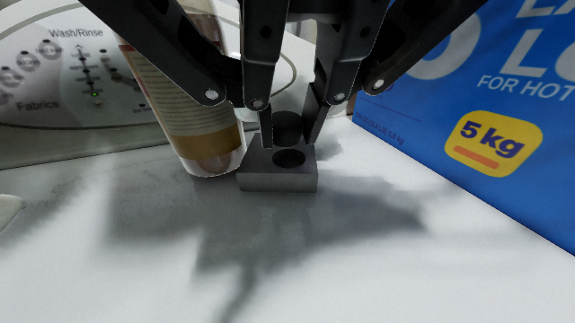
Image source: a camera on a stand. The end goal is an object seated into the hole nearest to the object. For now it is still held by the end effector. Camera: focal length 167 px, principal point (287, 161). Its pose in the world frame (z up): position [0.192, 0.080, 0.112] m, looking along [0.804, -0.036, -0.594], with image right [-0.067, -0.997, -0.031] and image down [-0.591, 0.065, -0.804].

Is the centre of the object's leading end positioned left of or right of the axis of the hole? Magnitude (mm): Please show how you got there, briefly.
Leading end at (284, 135), hole at (288, 157)
Gap along the axis ≈ 22.1 mm
Pushed straight in, it lands at (285, 158)
Its miss has a component of 3.0 px left
Scale that way ≈ 1.14 px/mm
Offset = 3.0 / 1.14 = 2.6 mm
=> Left, 2.6 mm
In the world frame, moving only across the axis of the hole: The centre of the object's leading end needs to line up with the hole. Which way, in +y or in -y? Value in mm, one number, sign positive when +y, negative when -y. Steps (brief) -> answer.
Move right ≈ 2.6 mm, along [-0.04, -1.00, 0.00]
Move away from the camera ≈ 1.1 mm, along [1.00, -0.04, 0.00]
y: 2.6 × -1.0 + 1.1 × -0.04 = -2.6 mm
=> -2.6
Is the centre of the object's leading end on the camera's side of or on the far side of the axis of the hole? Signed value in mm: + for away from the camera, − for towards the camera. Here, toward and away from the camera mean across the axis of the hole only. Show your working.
Leading end at (284, 135), hole at (288, 157)
Gap along the axis ≈ 22.1 mm
Pushed straight in, it lands at (285, 158)
Its miss has a component of 0.7 px towards the camera
Scale that way ≈ 0.66 px/mm
Offset = 0.7 / 0.66 = 1.1 mm
=> -1.1
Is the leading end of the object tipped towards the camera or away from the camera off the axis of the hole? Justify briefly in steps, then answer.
If it were straight, the object would be seen about 62° from end-on
It's seen about 54° from end-on
Its tail end leans 62 - 54 = 8° towards the camera, so its leading end points away from the camera
=> Away
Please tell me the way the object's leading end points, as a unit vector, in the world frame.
[0.15, 0.05, -0.99]
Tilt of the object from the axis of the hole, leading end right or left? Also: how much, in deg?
Left, 3 degrees
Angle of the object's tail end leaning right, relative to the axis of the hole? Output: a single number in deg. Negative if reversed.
3
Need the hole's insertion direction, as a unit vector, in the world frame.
[0.00, 0.00, -1.00]
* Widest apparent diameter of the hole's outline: 34 px
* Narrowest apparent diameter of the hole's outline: 20 px
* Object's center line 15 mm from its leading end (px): (285, 119)
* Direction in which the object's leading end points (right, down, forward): [-0.03, 0.71, 0.71]
